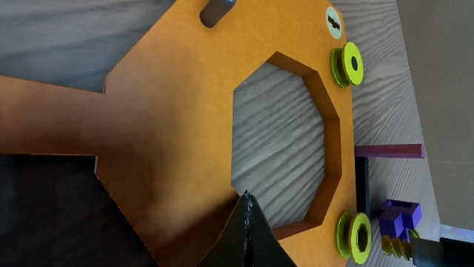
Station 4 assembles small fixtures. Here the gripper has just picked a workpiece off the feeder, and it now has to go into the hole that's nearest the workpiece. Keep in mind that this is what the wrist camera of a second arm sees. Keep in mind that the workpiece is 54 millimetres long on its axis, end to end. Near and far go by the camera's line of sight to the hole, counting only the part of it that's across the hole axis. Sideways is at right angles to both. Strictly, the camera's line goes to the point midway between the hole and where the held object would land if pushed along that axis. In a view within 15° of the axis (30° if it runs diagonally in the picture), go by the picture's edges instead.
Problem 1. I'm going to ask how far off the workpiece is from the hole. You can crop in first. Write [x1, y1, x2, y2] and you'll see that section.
[284, 77, 474, 267]
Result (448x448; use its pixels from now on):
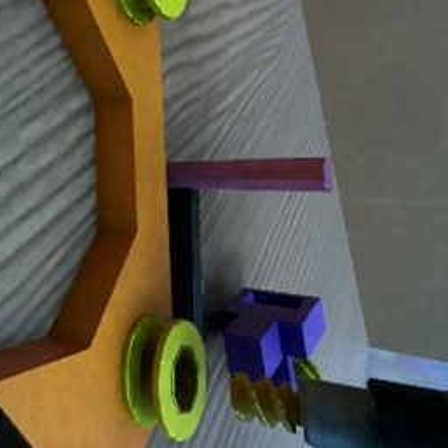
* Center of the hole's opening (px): (186, 379)
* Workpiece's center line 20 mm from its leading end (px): (330, 416)
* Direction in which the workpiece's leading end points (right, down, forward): [-0.76, 0.08, 0.64]
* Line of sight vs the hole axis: 70.3°

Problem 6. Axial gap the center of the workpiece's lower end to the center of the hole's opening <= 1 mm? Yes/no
No
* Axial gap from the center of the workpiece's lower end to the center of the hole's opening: 12.7 mm
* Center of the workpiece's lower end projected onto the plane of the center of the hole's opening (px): (180, 378)
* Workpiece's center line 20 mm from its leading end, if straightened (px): (329, 424)

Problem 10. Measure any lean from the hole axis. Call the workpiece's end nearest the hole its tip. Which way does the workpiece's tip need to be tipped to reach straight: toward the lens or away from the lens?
Away from the lens, by 10.8°.

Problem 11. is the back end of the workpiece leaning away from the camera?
yes

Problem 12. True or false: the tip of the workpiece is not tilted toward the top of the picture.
True

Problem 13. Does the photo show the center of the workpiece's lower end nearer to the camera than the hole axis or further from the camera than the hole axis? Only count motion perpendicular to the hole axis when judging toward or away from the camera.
Nearer

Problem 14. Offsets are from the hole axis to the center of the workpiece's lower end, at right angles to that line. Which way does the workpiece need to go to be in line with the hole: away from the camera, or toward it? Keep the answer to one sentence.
It needs to go away from the camera.
